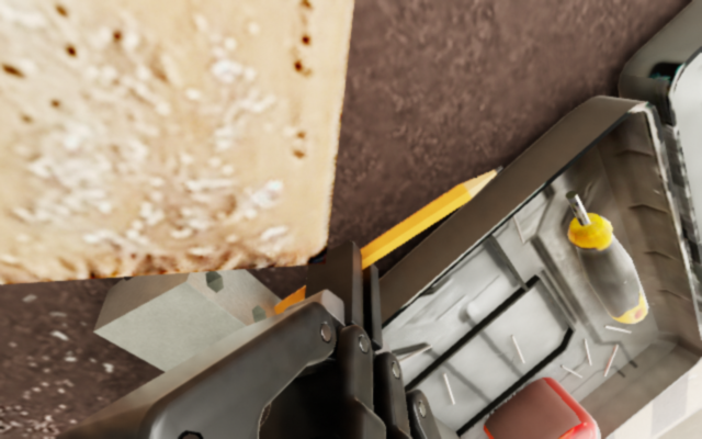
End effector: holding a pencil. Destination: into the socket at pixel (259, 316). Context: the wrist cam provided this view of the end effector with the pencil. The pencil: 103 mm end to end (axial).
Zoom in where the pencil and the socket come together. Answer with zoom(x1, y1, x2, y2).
zoom(230, 260, 340, 370)
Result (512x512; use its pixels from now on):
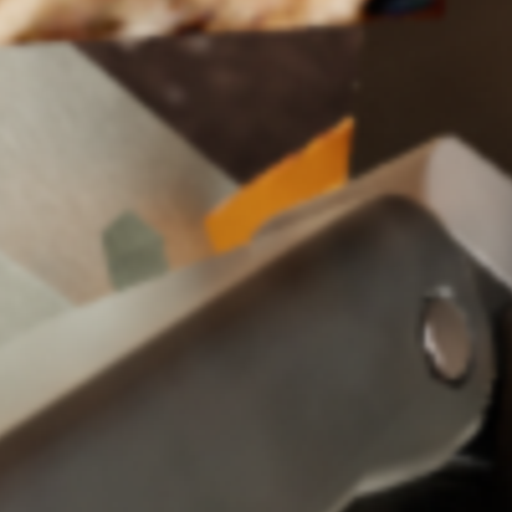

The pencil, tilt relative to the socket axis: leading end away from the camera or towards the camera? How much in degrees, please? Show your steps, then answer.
Leading end at (232, 244)
10 mm back along its center line: (322, 185)
If it were straight, that would be at (323, 202)
The difference has a component of 8.9 px away from the camera
At about 6.1 px/mm, that's 8.9 / 6.1 = 1.5 mm
Its rear end leans asin(1.5 / 10) = 9° that way, so its leading end points towards the camera
Final answer: 9 degrees towards

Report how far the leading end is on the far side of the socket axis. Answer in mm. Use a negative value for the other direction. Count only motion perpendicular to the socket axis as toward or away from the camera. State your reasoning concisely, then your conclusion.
Leading end at (232, 244), socket at (137, 260)
Gap along the axis ≈ 2.1 mm
Pushed straight in, it lands at (214, 252)
Its miss has a component of 74.0 px away from the camera
Scale that way ≈ 7.11 px/mm
Offset = 74.0 / 7.11 = 10.4 mm
Final answer: 10.4

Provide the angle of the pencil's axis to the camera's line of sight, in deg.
65

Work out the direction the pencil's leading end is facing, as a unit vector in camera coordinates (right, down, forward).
[-0.82, 0.55, 0.17]

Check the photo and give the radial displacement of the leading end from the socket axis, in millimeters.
10.6
